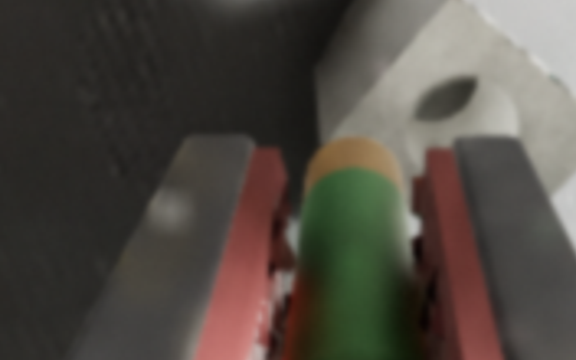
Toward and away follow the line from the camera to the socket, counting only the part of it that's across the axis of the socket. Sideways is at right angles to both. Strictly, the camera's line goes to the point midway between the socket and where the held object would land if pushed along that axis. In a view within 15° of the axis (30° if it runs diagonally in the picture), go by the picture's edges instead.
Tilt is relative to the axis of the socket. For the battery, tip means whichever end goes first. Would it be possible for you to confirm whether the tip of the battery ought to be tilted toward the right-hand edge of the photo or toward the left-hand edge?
It ought to be tilted toward the left-hand edge.
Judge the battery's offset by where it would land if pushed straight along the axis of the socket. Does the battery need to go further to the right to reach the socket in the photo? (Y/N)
Y
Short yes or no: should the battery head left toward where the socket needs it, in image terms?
No
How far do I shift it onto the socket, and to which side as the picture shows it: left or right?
13 mm to the right
